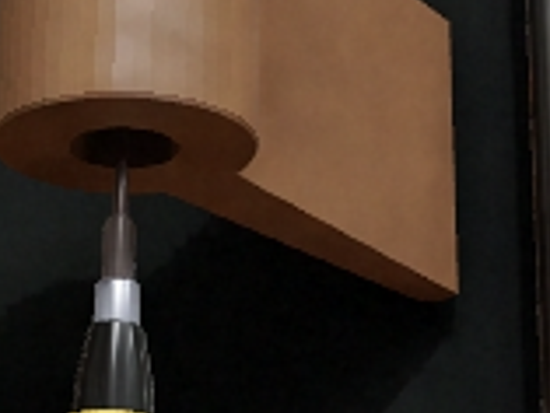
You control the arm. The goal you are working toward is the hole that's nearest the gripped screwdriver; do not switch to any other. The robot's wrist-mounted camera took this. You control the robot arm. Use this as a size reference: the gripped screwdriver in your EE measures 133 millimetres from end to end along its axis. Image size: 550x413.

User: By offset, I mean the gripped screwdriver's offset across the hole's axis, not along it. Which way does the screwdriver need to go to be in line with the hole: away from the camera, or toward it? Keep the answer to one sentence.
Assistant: It needs to go toward the camera.
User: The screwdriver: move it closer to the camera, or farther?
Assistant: Closer
